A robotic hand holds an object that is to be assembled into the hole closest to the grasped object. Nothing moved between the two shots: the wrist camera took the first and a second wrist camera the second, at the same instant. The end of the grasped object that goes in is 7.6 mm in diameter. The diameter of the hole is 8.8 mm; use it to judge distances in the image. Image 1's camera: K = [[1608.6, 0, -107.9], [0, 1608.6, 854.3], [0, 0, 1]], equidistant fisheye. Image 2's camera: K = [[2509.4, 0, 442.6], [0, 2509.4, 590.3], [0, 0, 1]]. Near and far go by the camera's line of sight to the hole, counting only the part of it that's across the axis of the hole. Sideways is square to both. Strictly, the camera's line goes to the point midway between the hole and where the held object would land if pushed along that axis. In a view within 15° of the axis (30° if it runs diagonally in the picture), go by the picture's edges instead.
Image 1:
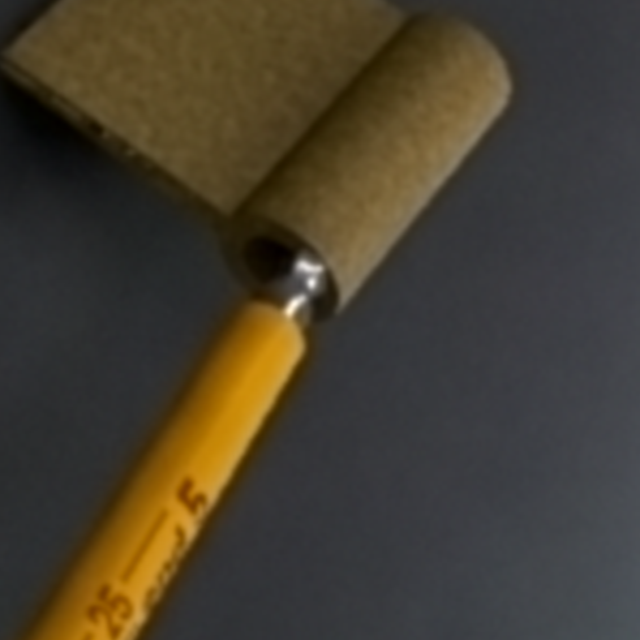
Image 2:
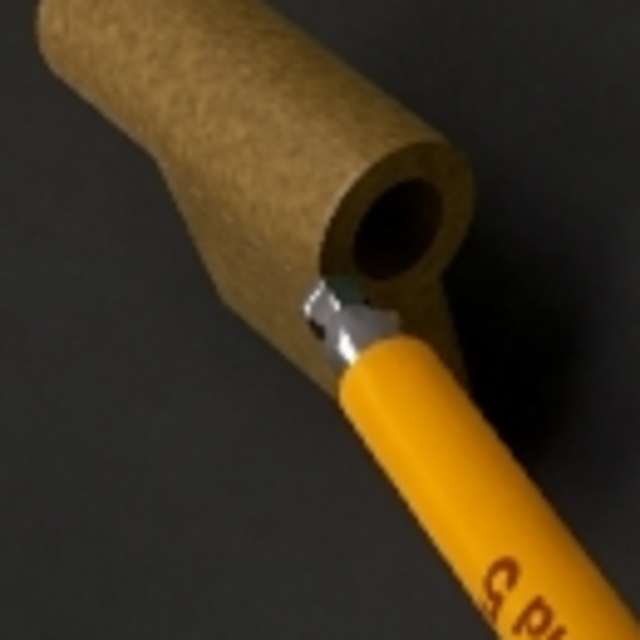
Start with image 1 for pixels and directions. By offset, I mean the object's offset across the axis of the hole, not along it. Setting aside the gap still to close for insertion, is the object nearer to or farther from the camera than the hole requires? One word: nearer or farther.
nearer
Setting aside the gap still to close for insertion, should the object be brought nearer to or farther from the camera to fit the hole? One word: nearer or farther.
farther
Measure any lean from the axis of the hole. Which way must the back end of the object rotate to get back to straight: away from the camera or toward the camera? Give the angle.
Away from the camera, 13°
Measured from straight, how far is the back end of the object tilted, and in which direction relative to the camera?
13°, toward the camera
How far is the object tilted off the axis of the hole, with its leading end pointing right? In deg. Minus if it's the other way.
-6
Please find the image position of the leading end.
[308, 264]
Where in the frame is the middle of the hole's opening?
[278, 269]
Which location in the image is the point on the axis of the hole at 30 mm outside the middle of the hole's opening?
[113, 464]
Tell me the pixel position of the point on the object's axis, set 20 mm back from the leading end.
[232, 389]
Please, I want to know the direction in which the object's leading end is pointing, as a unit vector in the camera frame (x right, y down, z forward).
[0.50, -0.79, 0.36]
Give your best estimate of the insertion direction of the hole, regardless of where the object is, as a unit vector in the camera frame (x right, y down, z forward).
[0.62, -0.77, 0.15]
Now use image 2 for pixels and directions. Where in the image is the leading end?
[325, 294]
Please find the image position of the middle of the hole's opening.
[398, 230]
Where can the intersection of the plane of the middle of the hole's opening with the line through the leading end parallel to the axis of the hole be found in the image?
[302, 274]
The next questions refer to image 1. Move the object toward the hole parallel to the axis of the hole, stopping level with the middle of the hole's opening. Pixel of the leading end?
[324, 246]
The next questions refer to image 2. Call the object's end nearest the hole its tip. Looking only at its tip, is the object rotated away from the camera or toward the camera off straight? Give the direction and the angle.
Away from the camera, 11°
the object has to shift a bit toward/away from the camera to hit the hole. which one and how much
away, 5.6 mm
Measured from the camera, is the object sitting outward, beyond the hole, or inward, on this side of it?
Inward
